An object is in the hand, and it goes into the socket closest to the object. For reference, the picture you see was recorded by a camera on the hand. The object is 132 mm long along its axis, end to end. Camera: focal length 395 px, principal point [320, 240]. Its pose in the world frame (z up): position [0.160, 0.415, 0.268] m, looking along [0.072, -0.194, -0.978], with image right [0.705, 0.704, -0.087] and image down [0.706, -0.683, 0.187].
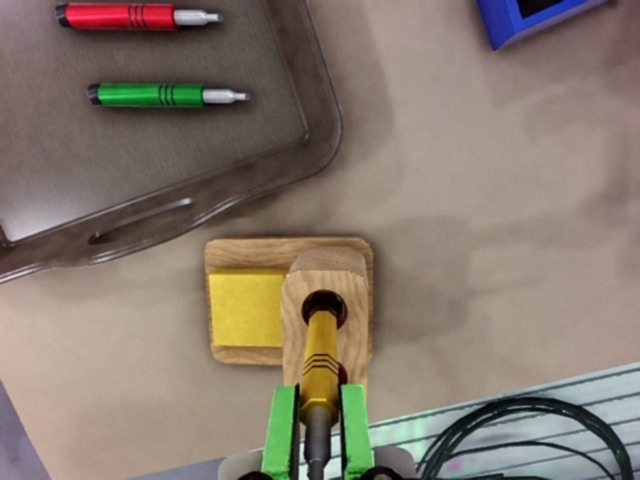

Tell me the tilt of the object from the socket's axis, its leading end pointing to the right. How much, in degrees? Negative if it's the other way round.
-4
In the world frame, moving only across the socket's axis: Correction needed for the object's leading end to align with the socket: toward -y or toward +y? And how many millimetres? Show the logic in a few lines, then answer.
Move to the right ≈ 0.0 mm, along [0.83, 0.56, 0.00]
Move away from the viewer ≈ 0.2 mm, along [0.56, -0.83, 0.00]
y: 0.0 × 0.56 + 0.2 × -0.83 = -0.2 mm
So: 0.2 mm -y
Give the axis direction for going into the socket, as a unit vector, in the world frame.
[0.00, 0.00, -1.00]
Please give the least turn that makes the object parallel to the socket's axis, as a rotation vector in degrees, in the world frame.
[0, -5, 0]
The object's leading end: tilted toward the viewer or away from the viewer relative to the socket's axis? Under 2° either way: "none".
toward
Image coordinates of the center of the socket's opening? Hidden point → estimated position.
[324, 311]
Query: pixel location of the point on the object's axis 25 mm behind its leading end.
[322, 340]
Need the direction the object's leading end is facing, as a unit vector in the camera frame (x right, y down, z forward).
[0.03, -0.25, 0.97]
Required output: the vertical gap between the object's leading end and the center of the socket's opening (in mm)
7.0
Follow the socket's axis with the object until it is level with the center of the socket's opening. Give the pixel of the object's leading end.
[324, 311]
